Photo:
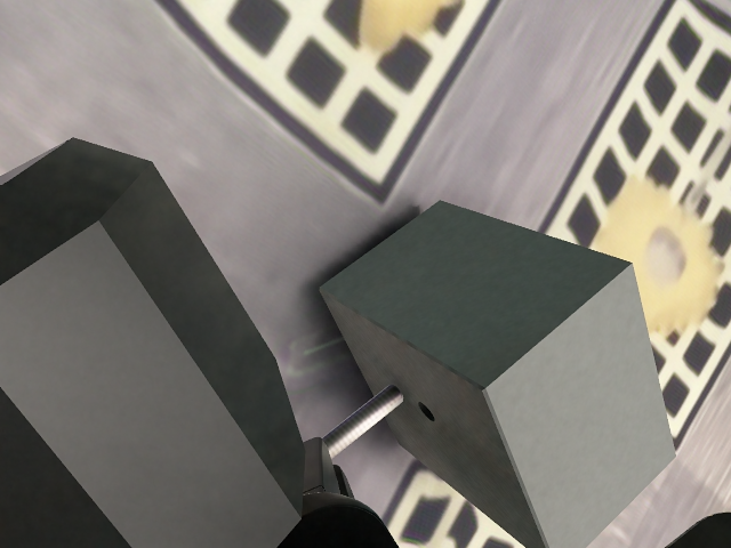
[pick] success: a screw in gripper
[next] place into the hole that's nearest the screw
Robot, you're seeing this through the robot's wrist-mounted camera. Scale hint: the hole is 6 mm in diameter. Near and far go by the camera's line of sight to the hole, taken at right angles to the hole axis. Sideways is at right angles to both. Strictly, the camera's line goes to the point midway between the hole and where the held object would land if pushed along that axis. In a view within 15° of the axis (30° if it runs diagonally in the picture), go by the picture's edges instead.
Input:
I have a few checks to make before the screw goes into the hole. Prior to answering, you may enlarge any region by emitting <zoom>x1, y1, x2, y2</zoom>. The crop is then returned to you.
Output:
<zoom>300, 300, 480, 480</zoom>
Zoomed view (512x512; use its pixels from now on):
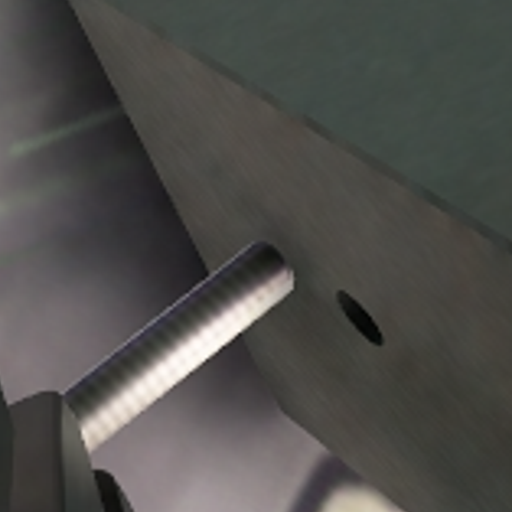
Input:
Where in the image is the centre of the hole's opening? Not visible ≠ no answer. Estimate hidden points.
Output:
x=359, y=318
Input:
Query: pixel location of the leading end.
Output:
x=279, y=260
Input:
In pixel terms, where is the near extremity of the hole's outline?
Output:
x=367, y=312
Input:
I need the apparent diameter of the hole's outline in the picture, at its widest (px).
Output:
71
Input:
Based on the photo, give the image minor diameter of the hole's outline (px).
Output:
18
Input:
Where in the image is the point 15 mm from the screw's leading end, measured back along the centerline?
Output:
x=148, y=365
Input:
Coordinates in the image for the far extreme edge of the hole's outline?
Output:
x=352, y=323
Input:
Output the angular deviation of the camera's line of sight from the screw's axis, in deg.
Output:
76
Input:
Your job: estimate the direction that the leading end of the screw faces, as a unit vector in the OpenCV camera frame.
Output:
[0.77, -0.56, 0.30]
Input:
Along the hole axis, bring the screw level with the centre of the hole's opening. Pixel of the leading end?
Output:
x=291, y=251
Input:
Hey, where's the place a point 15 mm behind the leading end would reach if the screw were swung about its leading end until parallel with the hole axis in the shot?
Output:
x=149, y=366
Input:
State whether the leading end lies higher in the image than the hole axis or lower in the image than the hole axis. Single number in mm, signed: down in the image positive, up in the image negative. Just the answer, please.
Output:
-8.3
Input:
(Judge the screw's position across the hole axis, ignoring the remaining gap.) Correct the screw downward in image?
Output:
Yes
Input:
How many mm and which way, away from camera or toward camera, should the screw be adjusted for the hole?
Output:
3.7 mm toward the camera.
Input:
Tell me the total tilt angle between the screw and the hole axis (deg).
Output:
1
